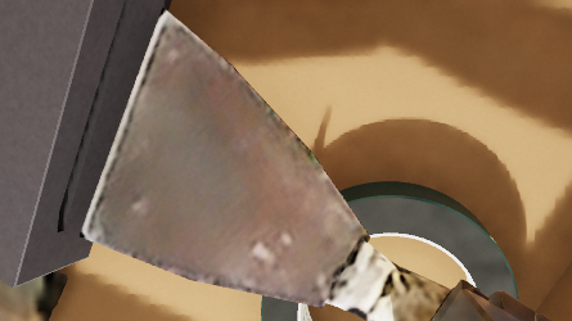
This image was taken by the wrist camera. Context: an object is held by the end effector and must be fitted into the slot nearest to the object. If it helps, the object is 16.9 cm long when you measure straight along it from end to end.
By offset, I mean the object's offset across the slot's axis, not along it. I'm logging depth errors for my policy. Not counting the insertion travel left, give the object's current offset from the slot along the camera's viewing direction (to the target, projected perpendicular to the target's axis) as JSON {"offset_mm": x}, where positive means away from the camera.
{"offset_mm": 2}
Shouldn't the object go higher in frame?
No
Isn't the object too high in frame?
Yes
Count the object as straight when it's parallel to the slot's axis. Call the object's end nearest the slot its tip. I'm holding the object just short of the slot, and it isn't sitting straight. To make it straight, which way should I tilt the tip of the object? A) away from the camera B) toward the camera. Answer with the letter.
A
